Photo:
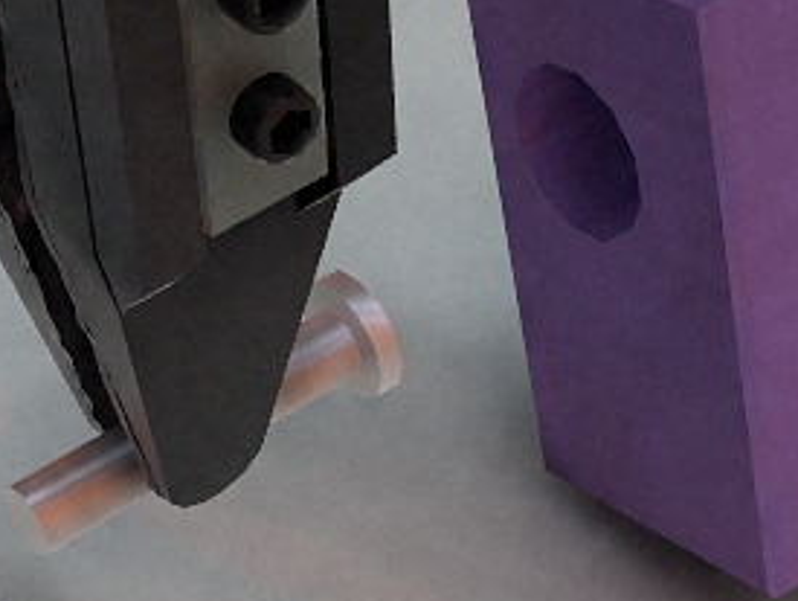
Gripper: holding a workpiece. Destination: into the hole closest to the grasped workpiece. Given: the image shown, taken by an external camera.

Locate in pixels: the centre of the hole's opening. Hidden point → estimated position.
[576, 153]

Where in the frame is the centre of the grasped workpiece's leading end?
[362, 328]

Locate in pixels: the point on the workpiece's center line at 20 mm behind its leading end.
[142, 454]

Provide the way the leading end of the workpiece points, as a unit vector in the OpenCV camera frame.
[0.75, -0.45, 0.49]

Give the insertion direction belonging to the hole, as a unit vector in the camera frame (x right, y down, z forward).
[0.75, -0.41, 0.52]

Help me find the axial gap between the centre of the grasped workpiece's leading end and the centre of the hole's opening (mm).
26.8

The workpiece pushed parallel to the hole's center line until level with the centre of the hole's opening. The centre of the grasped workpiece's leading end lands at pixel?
[628, 188]

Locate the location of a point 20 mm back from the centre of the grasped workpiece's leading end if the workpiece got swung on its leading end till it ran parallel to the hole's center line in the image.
[141, 444]

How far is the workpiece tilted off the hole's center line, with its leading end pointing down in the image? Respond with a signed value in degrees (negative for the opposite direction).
-1.9

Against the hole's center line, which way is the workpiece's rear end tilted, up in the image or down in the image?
down

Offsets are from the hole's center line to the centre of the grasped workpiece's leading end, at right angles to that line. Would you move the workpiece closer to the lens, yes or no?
No

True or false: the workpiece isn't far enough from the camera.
True

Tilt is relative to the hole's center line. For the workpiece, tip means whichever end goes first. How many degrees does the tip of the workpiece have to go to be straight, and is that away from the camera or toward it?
2.1°, away from the camera

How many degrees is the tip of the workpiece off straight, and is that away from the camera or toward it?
2.1°, toward the camera

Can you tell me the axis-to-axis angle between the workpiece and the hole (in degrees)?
2.8
